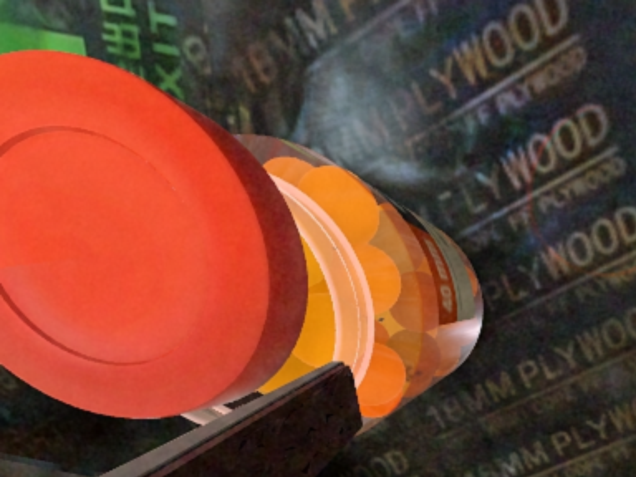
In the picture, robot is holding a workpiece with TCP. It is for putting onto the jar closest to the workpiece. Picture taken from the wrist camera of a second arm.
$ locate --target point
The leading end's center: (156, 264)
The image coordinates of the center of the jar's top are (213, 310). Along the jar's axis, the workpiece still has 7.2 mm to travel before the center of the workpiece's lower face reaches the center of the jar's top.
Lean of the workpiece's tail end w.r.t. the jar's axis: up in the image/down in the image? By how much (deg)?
Up, 3 degrees
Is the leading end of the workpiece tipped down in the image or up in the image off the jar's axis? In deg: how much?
Down, 3 degrees
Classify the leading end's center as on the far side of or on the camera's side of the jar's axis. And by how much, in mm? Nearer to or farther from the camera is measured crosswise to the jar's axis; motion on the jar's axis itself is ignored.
Far side, 13.5 mm
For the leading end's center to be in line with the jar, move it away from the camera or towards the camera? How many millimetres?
Towards, 13.5 mm
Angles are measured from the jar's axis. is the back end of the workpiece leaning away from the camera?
no
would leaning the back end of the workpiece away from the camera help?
yes
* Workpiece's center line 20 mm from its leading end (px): (97, 255)
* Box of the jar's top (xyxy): [81, 155, 343, 435]
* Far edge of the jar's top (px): (88, 305)
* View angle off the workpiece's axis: 46 degrees
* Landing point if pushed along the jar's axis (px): (174, 266)
